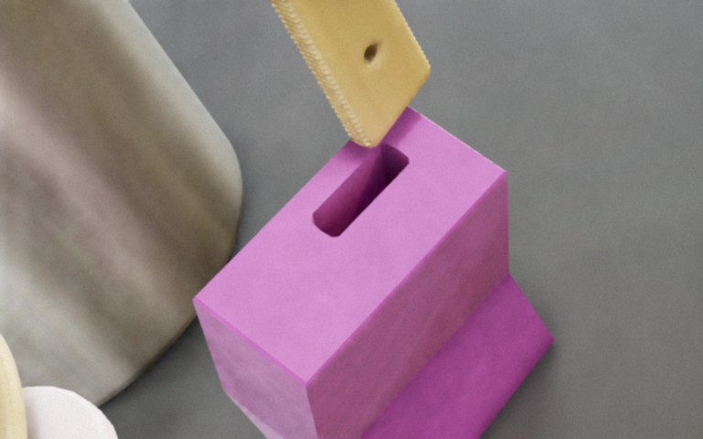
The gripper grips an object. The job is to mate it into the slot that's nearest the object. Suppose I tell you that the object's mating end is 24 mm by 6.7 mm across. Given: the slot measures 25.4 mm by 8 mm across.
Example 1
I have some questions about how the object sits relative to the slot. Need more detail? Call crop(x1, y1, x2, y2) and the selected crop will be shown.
crop(230, 0, 560, 330)
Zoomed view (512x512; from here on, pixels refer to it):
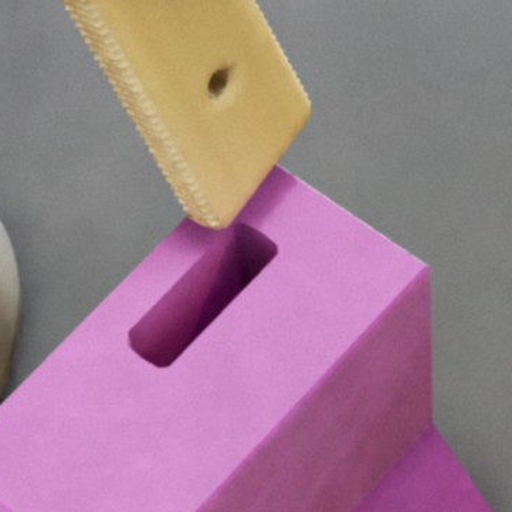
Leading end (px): (256, 169)
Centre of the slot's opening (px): (201, 294)
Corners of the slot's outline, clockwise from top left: (239, 217), (283, 247), (162, 373), (118, 341)
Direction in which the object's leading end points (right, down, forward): [0.35, 0.53, 0.77]
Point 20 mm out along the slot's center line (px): (189, 215)
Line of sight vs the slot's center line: 31.3°
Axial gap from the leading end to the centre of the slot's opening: 5.6 mm
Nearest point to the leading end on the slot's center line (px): (198, 272)
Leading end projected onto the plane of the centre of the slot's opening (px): (259, 191)
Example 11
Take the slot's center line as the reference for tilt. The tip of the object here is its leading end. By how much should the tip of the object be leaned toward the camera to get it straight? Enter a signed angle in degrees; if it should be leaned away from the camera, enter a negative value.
-6.3°
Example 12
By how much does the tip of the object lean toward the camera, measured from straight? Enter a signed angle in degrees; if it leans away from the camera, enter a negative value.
6.3°
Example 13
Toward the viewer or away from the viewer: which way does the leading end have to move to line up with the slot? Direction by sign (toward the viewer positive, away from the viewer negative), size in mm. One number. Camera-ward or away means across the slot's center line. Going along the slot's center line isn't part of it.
15.4
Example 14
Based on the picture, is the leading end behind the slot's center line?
Yes
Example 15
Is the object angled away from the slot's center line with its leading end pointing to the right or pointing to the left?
Right
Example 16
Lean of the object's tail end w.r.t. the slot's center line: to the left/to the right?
Left
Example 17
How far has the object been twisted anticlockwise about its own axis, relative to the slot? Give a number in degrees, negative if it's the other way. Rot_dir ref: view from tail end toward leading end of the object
5.3
